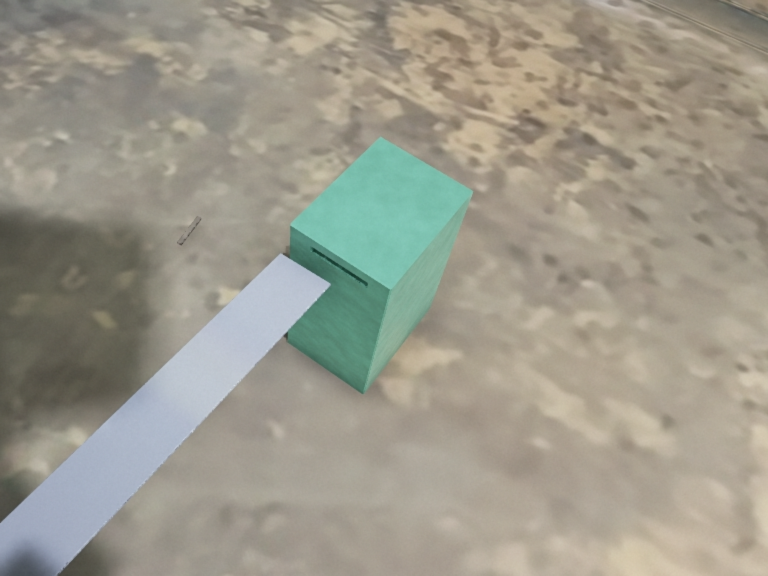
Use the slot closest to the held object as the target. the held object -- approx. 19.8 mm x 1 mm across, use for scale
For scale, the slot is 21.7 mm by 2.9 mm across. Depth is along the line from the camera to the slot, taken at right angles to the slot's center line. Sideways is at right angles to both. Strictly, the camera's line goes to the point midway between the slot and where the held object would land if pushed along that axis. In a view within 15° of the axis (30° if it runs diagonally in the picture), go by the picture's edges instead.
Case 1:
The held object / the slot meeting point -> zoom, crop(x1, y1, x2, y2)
crop(110, 140, 450, 480)
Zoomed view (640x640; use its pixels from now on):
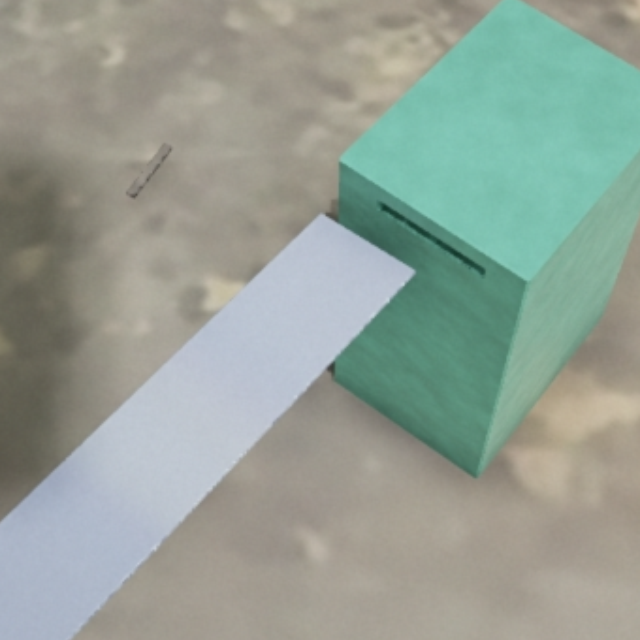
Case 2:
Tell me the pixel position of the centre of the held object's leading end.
(367, 243)
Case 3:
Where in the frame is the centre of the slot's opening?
(430, 238)
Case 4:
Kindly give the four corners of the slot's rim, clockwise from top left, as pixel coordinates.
(377, 199), (485, 269), (483, 279), (376, 209)
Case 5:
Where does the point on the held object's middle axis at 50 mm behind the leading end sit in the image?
(149, 462)
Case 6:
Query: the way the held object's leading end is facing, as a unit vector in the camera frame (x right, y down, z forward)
[0.57, -0.65, 0.50]
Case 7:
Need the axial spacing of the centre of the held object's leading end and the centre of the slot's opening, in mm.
4.4 mm
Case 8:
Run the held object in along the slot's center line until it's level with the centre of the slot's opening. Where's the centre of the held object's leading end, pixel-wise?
(383, 225)
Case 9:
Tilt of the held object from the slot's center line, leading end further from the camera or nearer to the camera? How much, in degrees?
Nearer, 1°
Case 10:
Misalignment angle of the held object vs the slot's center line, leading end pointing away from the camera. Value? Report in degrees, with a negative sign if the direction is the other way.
-1
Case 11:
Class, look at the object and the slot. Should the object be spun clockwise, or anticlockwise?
clockwise
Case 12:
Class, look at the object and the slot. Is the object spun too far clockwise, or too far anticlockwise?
anticlockwise
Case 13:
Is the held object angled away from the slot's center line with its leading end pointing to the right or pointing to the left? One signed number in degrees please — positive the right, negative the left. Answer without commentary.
+1
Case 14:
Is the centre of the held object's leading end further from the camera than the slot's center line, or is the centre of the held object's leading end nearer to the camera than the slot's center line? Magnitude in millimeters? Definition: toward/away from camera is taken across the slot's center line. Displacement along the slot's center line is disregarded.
Further, 7.5 mm
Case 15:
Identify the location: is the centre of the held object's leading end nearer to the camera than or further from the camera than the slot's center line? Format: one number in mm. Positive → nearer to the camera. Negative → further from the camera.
-7.5
